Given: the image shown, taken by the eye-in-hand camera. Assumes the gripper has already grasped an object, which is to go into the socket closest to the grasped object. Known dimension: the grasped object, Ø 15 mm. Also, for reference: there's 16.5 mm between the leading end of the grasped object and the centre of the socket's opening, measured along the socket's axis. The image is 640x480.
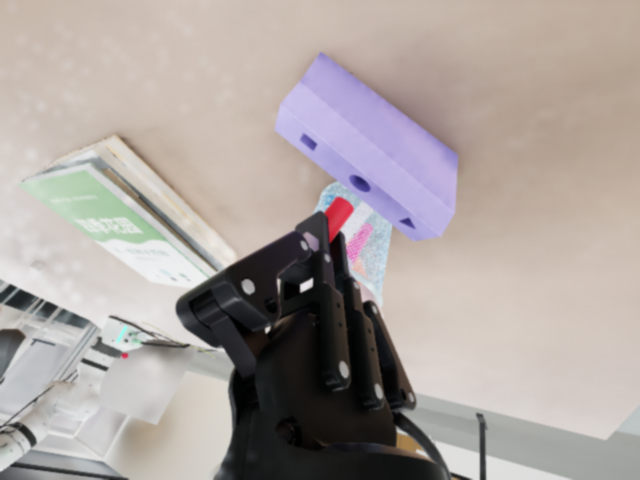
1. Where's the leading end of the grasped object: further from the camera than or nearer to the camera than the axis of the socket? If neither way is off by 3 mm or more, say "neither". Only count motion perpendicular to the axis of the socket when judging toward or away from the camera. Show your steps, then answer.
Leading end at (345,203), socket at (359,183)
Gap along the axis ≈ 16.5 mm
Pushed straight in, it lands at (358,184)
Its miss has a component of 1.1 px further from the camera
Scale that way ≈ 0.69 px/mm
Offset = 1.1 / 0.69 = 1.6 mm
Answer: neither
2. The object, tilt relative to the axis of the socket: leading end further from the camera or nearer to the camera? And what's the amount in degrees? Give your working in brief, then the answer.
If it were straight, the object would be seen about 68° from end-on
It's seen about 71° from end-on
Its tail end leans 71 - 68 = 3° further from the camera, so its leading end points nearer to the camera
Answer: 3° nearer
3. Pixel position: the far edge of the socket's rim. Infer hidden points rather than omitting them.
(356,188)
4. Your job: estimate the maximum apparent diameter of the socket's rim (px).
25
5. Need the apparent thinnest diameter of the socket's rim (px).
11
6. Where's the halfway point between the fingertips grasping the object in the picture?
(320,230)
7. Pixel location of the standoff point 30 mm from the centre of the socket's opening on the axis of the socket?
(335,218)
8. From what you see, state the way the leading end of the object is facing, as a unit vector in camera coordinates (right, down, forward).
[0.59, -0.79, 0.19]
